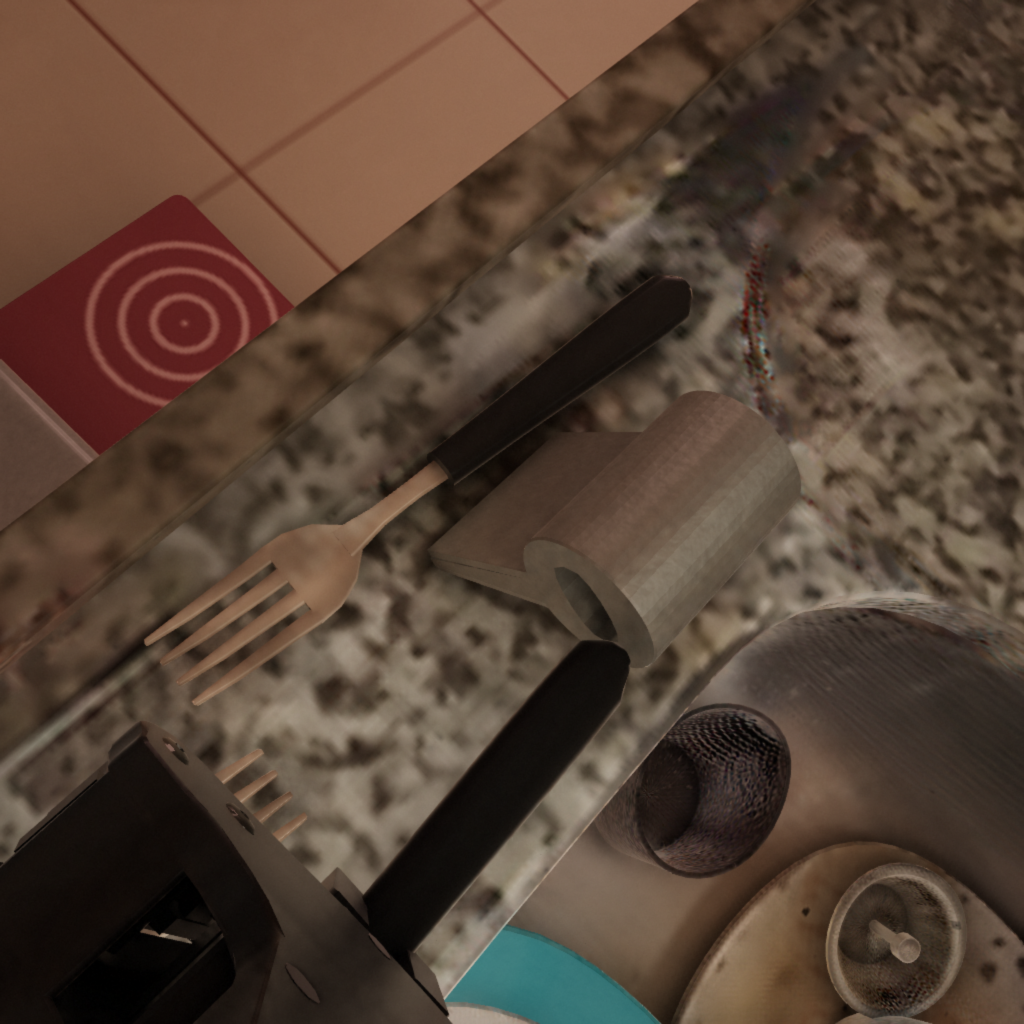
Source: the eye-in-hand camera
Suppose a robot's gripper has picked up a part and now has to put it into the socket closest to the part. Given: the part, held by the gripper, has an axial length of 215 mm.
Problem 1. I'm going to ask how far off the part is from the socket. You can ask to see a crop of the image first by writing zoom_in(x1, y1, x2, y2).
zoom_in(380, 550, 750, 920)
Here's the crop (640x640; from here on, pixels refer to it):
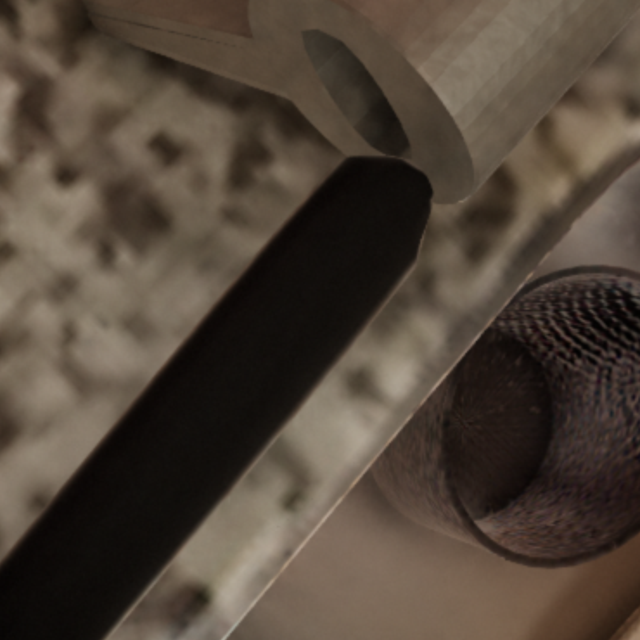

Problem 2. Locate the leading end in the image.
(403, 181)

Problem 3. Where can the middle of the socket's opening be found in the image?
(356, 95)

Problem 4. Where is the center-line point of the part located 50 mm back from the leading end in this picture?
(148, 488)

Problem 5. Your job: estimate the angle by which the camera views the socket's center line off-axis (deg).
67.6°

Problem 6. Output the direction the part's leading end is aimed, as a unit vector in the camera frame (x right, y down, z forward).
[0.58, -0.53, 0.62]

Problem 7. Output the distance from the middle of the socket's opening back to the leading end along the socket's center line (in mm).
5 mm

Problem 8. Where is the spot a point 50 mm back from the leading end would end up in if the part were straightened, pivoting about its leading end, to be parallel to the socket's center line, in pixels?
(109, 499)

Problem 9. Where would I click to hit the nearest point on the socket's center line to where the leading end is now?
(330, 122)

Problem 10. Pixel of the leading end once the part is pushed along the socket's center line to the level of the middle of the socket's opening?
(430, 153)

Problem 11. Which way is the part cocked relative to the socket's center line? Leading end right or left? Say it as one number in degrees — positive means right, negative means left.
-2.0

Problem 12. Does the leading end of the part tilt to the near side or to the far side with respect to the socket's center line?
far side

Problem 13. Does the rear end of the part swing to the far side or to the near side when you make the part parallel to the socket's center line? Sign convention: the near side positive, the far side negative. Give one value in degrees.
-15.0
